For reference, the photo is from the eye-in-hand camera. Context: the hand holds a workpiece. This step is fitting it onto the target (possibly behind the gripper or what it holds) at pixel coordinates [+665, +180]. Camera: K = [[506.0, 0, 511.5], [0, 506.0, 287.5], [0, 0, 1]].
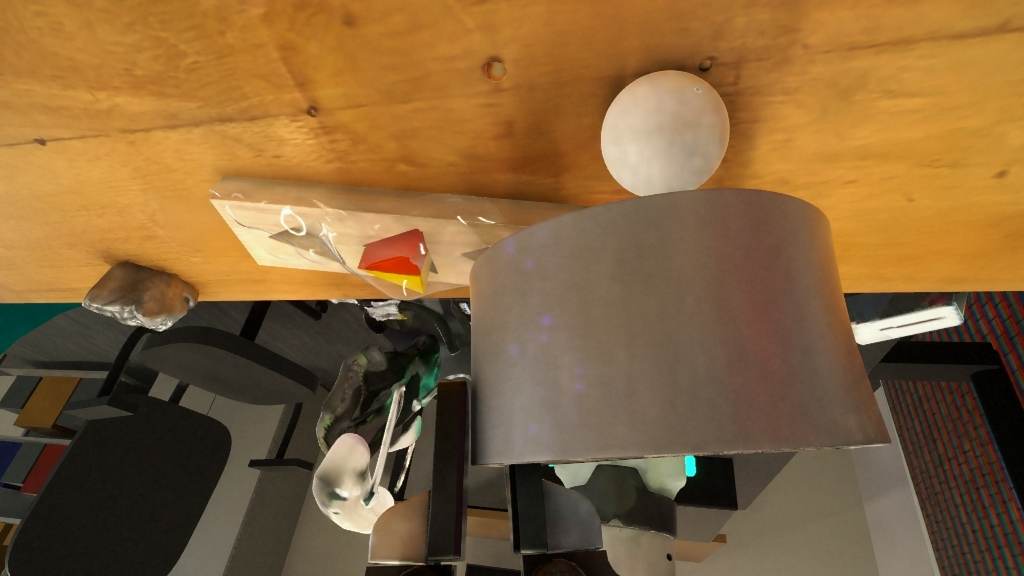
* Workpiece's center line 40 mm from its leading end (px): (659, 423)
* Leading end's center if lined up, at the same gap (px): (670, 271)
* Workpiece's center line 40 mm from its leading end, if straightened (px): (638, 415)
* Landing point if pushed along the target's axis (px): (635, 183)
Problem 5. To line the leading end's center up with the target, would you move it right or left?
Right
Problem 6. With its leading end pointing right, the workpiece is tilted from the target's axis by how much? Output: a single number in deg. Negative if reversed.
-6
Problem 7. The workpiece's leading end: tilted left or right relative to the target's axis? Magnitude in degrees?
Left, 6 degrees
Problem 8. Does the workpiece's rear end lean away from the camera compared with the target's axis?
Yes
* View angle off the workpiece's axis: 70 degrees
